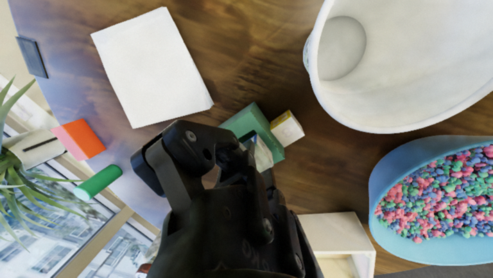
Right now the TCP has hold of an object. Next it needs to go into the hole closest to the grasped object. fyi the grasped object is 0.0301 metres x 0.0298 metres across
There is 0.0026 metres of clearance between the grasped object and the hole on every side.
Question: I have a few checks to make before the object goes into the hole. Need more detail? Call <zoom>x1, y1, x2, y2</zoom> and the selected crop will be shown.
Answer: <zoom>200, 110, 300, 210</zoom>
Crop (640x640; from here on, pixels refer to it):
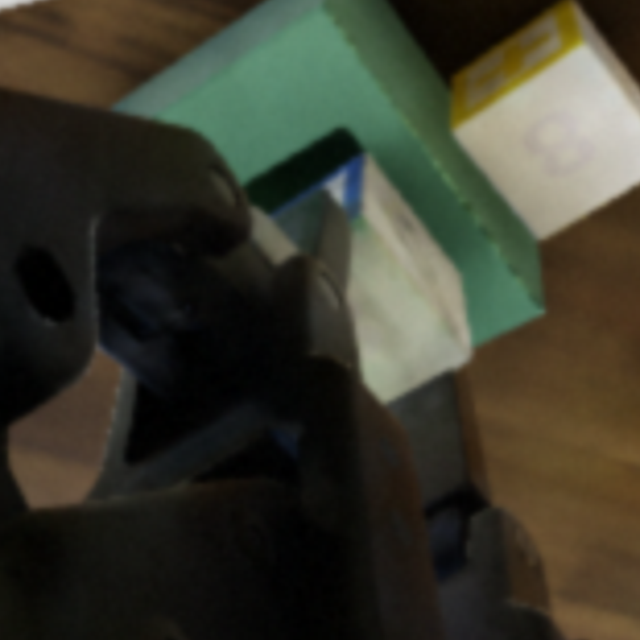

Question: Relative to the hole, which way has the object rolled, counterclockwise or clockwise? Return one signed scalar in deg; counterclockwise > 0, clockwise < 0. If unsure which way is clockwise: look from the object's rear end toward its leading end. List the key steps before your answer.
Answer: Across its leading end, its midline runs from [284, 297] to [414, 212]
Matched to the hole, that would run from [283, 295] to [416, 214]
So it's rolled about 2° counterclockwise
Answer: 2

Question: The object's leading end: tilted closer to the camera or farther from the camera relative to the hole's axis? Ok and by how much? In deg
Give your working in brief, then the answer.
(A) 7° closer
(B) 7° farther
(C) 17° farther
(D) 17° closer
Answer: If it were straight, the object would be seen about 31° from end-on
It's seen about 24° from end-on
Its rear end leans 31 - 24 = 7° closer to the camera, so its leading end points farther from the camera
Answer: B

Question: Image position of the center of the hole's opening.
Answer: [322, 241]

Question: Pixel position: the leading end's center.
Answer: [348, 255]

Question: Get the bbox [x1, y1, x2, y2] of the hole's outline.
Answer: [193, 122, 452, 347]

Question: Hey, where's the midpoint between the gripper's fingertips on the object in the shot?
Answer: [346, 314]

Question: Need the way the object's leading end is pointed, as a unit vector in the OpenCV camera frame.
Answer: [0.09, -0.34, 0.94]

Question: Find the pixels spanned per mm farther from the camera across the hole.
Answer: 4.6

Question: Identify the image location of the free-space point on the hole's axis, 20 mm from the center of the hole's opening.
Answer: [307, 300]

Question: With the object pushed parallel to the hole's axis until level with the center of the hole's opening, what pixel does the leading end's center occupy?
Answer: [350, 247]
